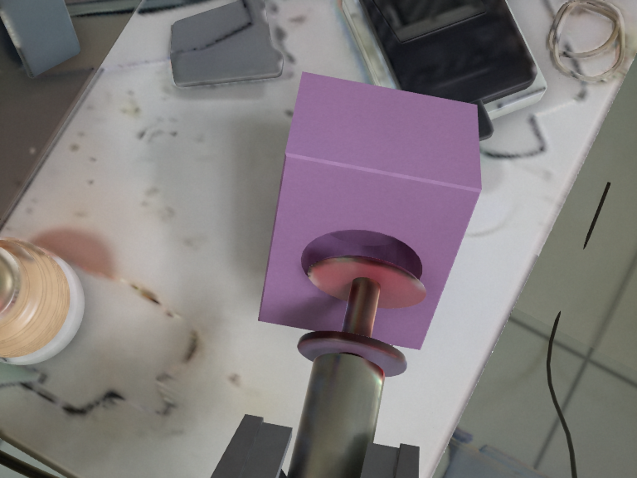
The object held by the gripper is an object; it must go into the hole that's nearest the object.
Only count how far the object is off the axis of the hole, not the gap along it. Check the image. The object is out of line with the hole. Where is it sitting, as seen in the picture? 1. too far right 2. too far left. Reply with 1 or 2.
1
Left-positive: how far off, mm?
-2.1 mm
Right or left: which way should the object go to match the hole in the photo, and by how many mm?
Left, 2.1 mm
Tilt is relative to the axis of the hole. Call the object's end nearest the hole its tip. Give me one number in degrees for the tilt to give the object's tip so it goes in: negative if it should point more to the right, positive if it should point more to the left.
+6°
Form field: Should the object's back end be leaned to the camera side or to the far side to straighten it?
The back end should be leaned 15° to the camera side.
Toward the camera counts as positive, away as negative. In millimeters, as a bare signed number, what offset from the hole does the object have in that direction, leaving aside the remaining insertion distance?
-0.6
